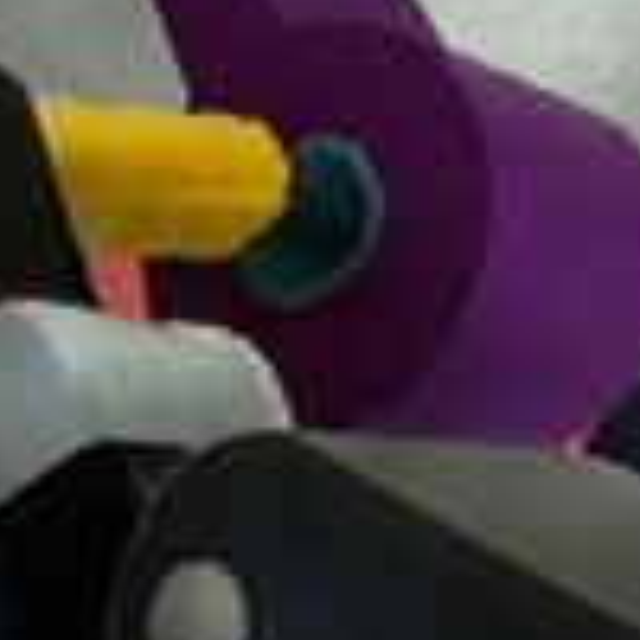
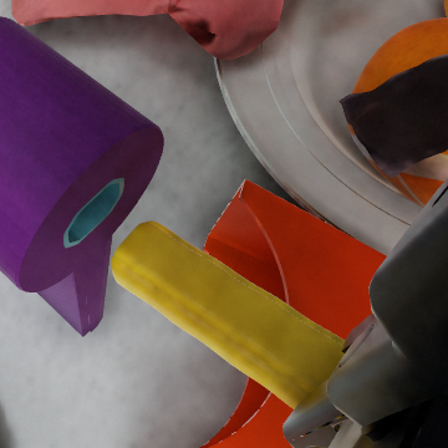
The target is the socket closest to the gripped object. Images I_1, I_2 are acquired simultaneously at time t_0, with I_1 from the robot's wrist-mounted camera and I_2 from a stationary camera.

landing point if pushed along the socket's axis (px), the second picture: (94, 217)
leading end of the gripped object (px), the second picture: (127, 245)
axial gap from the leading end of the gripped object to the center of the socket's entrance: 8.0 mm
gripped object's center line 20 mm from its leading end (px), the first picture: (90, 181)
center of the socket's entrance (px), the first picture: (305, 222)
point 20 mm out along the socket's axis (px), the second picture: (180, 285)

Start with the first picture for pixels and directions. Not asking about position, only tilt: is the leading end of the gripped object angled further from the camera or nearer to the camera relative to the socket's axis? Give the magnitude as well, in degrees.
further, 4 degrees

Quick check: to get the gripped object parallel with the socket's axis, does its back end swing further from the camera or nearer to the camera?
further
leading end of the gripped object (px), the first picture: (241, 187)

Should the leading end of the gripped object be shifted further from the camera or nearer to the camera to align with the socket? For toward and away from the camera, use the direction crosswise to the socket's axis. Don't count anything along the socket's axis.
nearer

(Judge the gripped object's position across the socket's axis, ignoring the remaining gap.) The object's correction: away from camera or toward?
Toward the camera.

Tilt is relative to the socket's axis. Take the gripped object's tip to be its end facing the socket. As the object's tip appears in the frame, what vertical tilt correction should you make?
Tip tilted down

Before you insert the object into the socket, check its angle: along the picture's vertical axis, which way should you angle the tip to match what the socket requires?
Down
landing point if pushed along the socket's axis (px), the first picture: (294, 203)

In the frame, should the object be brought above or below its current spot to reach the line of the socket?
Below

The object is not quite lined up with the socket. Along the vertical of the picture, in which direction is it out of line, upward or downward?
Upward
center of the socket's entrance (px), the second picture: (94, 213)
